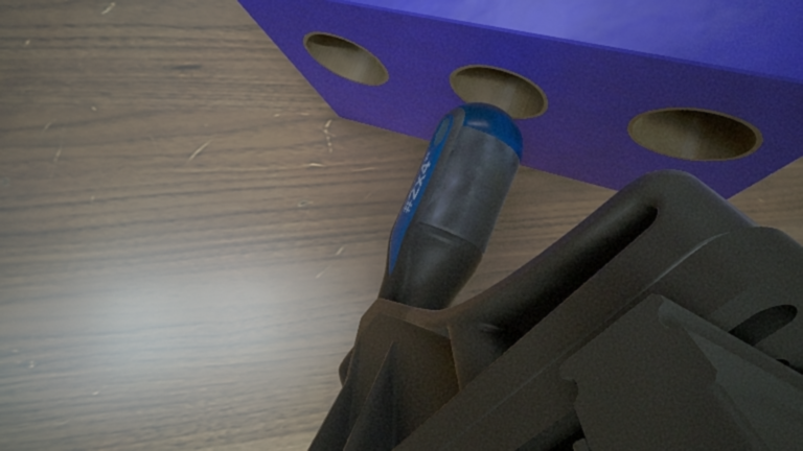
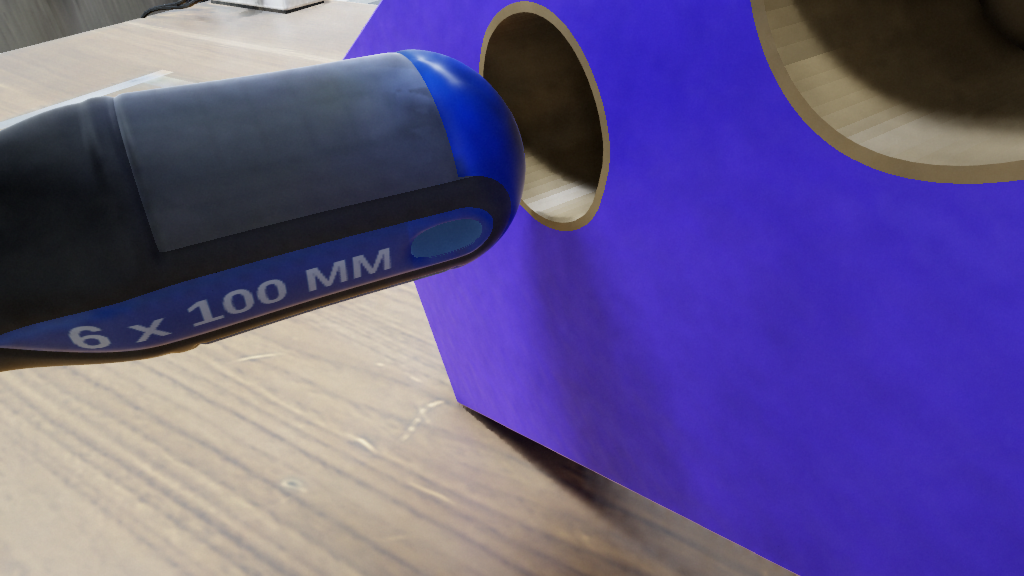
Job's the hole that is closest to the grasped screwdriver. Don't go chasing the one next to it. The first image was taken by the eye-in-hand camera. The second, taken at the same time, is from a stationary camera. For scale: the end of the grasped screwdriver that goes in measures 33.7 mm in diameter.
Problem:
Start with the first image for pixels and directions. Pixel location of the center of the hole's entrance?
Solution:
x=497, y=94

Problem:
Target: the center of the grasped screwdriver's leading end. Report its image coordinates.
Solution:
x=491, y=112

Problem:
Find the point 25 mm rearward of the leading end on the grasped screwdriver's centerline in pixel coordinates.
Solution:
x=467, y=170

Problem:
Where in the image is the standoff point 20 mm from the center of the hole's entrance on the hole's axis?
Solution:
x=479, y=142

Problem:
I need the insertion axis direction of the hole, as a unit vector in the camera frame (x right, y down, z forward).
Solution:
[0.35, -0.93, 0.11]

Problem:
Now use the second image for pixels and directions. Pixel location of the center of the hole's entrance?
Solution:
x=536, y=124

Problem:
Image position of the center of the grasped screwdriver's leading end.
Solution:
x=506, y=145

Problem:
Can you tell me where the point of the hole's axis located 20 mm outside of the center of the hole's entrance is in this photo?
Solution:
x=430, y=156

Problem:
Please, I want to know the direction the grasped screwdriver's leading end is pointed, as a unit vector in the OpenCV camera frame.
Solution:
[0.87, -0.30, 0.39]

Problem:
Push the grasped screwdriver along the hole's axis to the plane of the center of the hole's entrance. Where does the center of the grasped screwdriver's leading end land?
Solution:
x=539, y=135

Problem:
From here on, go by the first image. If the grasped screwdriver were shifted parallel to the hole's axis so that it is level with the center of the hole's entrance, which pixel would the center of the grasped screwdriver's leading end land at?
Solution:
x=497, y=96

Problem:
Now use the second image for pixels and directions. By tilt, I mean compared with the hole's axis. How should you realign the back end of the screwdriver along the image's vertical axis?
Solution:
Tilt it down

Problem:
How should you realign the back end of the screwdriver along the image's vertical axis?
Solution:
Tilt it down

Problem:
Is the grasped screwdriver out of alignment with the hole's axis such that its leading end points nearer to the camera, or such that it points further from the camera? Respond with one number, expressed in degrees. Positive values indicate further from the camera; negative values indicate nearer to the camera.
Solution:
-1.8

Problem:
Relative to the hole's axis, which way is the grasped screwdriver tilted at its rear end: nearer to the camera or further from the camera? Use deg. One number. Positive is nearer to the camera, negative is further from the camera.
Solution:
-1.8

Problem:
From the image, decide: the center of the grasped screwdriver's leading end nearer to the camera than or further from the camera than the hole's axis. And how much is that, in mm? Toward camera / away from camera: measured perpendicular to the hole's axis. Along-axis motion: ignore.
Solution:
0 mm

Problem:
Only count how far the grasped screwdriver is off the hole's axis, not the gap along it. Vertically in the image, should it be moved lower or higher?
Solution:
Higher

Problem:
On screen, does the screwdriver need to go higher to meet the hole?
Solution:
Yes
